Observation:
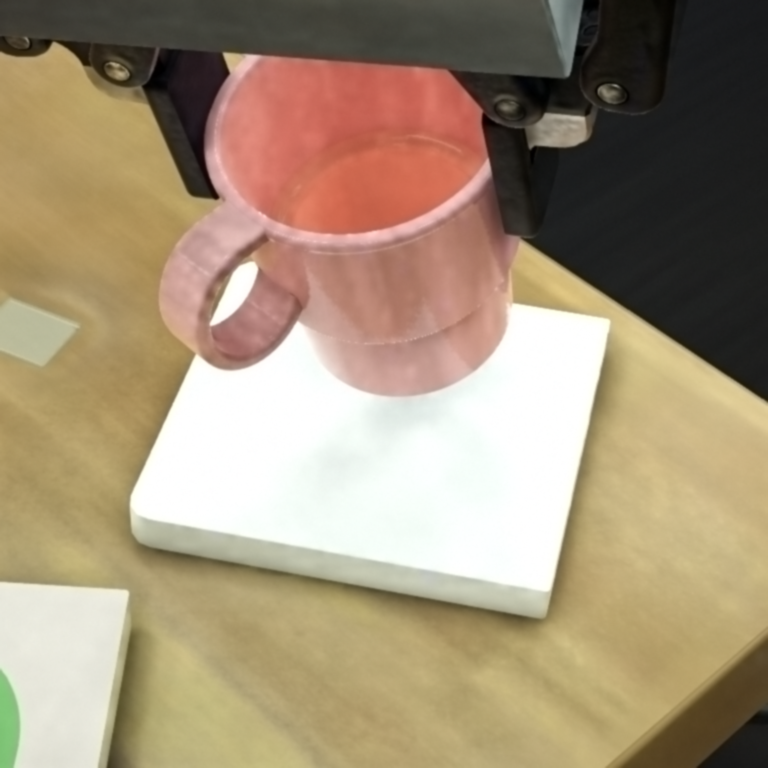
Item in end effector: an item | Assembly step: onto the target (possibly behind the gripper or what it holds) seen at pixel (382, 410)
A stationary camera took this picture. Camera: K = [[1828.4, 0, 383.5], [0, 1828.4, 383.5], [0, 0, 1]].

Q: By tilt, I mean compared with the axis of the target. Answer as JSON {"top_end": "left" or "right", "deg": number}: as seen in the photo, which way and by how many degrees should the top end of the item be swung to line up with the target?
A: {"top_end": "right", "deg": 11}

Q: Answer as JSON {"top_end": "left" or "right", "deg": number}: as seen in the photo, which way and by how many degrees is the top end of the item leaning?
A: {"top_end": "left", "deg": 11}

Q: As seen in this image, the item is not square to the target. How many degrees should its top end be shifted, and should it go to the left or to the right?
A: 11 degrees, to the right

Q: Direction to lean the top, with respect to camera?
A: Away from the camera.

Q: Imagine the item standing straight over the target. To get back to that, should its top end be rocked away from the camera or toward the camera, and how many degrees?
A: Away from the camera, 13 degrees.

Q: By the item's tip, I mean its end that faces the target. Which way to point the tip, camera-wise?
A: Toward the camera.

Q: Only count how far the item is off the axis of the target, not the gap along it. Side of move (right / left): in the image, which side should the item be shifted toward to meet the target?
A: Left

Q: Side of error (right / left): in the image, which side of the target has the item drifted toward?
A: Right
